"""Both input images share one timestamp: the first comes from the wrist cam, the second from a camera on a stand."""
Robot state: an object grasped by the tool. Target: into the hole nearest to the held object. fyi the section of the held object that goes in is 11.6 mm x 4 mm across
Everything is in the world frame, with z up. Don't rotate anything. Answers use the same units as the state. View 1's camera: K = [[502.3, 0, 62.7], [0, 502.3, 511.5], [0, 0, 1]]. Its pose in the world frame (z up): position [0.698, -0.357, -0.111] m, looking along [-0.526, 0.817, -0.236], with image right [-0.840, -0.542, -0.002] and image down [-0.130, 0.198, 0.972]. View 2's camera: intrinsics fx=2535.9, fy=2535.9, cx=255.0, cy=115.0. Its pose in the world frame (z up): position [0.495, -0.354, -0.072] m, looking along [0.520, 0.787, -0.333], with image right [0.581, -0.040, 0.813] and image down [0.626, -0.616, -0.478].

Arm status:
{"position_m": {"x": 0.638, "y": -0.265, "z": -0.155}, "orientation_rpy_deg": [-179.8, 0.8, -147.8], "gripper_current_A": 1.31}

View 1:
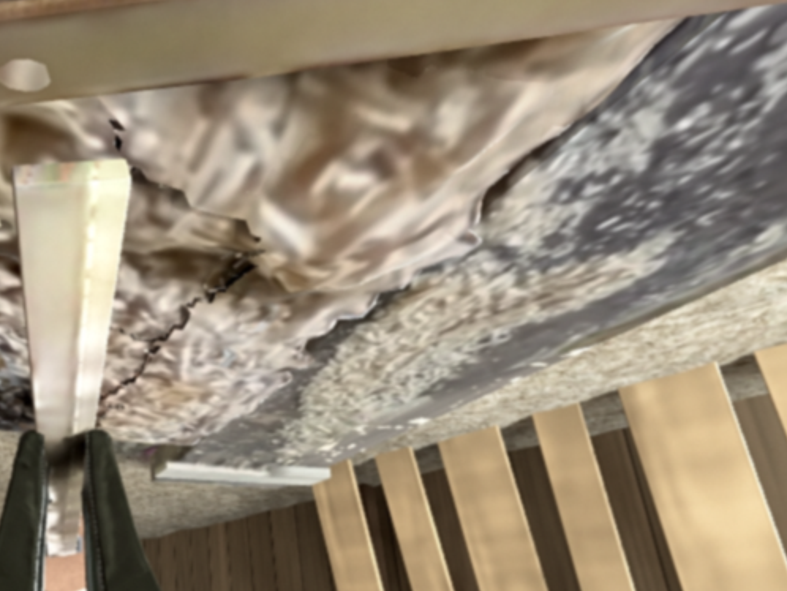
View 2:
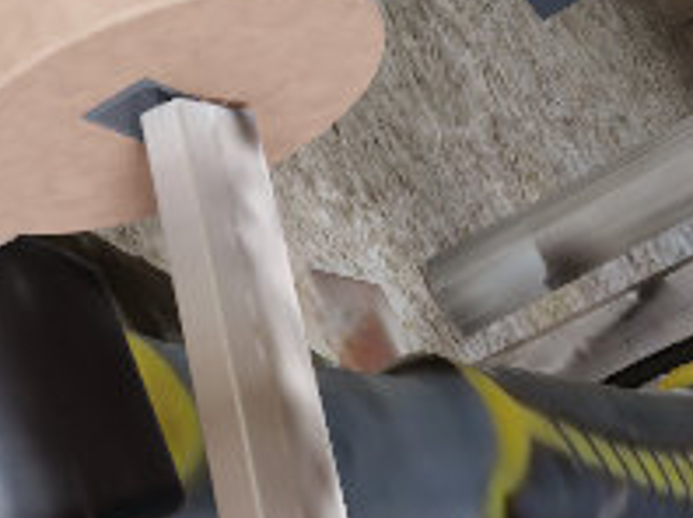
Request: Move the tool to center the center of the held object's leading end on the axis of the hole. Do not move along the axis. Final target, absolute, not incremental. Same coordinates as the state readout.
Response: {"x": 0.638, "y": -0.265, "z": -0.158}
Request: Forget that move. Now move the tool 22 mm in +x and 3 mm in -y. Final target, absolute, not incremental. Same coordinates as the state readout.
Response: {"x": 0.660, "y": -0.268, "z": -0.155}
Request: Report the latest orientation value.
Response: [-179.8, 0.8, -147.8]
